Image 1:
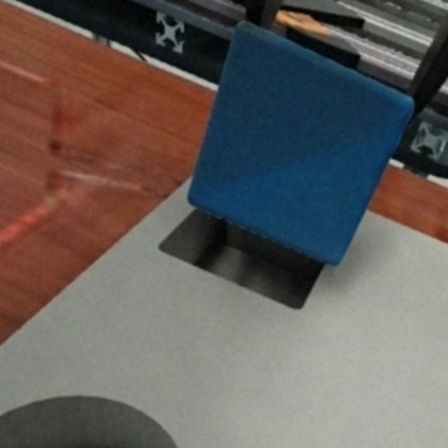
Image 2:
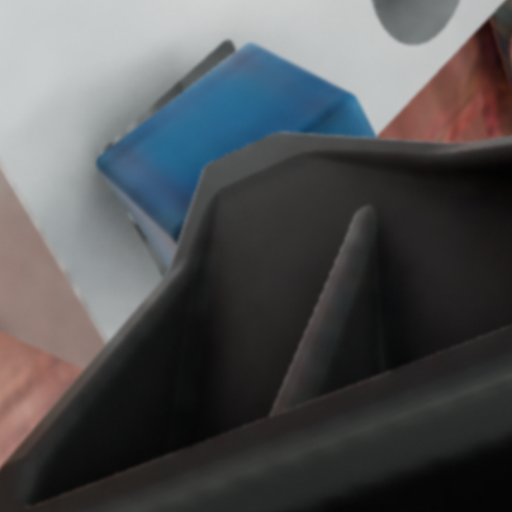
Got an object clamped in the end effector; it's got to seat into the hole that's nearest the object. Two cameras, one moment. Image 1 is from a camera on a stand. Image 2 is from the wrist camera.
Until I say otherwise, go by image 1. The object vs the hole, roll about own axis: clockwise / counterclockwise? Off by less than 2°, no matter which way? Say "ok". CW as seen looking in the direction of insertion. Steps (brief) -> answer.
Across its leading end, its midline runs from [207, 188] to [341, 247]
Matched to the hole, that would run from [210, 187] to [340, 249]
So it's rolled about 6° counterclockwise
Final answer: Counterclockwise
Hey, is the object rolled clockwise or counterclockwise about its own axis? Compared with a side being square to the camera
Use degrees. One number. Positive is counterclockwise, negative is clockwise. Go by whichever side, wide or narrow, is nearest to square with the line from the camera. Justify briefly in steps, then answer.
Across its leading end, its midline runs from [207, 188] to [341, 247]
Square to the camera, that would run from [206, 189] to [341, 245]
So it's rolled about 4° clockwise
Final answer: -4
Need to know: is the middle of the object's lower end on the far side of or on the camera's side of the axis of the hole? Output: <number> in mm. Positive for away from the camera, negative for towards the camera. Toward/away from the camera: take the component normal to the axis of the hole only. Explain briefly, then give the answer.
Image 1: leading end at [275, 218], hole at [257, 239]
Image 2: leading end at [217, 171], hole at [203, 171]
Let g be the gap along the axis, d the offset away from image 1's camera, and s the offset to the right in image 1
s ≈ 2.6 mm
In image 1 it looks 5.1 mm out along the axis: 0.8 g + 0.6 d - 0.01 s = 5.1
In image 2 it looks -0.6 mm across the axis (down is positive): 0.88 d - 0.47 s = -0.6
Solving: g = 5.9 mm, d = 0.7 mm
Final answer: 0.7
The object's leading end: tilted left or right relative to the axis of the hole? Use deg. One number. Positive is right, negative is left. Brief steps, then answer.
Leading end at [275, 218]
30 mm back along its center line: [332, 69]
If it were straight, that would be at [312, 72]
The difference has a component of 19.9 px right
At about 5.7 px/mm, that's 19.9 / 5.7 = 3.5 mm
Its rear end leans asin(3.5 / 30) = 7° that way, so its leading end points left
Final answer: -7
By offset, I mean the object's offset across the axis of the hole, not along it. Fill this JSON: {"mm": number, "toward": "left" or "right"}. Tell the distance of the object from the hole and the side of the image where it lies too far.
{"mm": 2.6, "toward": "right"}
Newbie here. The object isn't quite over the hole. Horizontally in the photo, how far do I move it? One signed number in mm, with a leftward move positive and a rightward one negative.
+2.6 mm
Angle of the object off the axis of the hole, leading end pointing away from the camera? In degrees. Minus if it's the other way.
-18
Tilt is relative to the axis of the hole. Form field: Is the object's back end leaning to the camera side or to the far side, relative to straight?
The back end leans 18° to the far side.
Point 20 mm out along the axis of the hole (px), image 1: [276, 156]
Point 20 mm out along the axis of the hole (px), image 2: [293, 193]
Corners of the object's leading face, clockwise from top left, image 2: [88, 159], [250, 35], [331, 181], [188, 297]
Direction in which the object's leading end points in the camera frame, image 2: [-0.47, -0.37, 0.80]
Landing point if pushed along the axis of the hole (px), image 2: [192, 164]
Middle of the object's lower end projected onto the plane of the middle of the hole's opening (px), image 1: [269, 240]
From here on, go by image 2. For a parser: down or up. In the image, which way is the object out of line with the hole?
up
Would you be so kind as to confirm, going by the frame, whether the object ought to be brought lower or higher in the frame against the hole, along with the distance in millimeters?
Lower, 0.6 mm
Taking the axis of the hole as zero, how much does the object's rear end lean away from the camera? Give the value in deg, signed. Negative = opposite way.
-15
